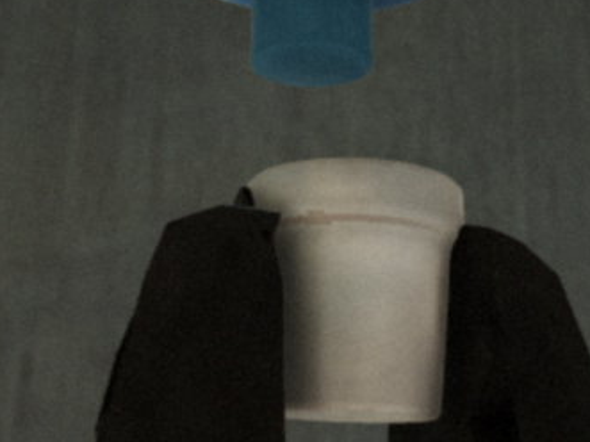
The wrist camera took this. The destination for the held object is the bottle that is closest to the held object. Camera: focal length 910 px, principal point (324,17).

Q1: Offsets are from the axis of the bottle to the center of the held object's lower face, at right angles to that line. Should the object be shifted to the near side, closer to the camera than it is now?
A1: No

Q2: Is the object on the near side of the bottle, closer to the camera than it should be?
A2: Yes

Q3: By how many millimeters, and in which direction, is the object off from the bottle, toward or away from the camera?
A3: 2.8 mm toward the camera

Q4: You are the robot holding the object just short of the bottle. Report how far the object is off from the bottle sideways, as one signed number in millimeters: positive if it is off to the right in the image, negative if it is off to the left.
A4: +5.3 mm

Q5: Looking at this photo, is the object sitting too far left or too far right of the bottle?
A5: It's sitting too far right.

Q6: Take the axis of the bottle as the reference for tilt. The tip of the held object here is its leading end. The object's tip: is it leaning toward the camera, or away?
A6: away

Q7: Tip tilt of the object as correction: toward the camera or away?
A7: As correction, the tip should be tilted 3.6° toward the camera.

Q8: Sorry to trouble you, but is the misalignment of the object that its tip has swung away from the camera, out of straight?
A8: Yes
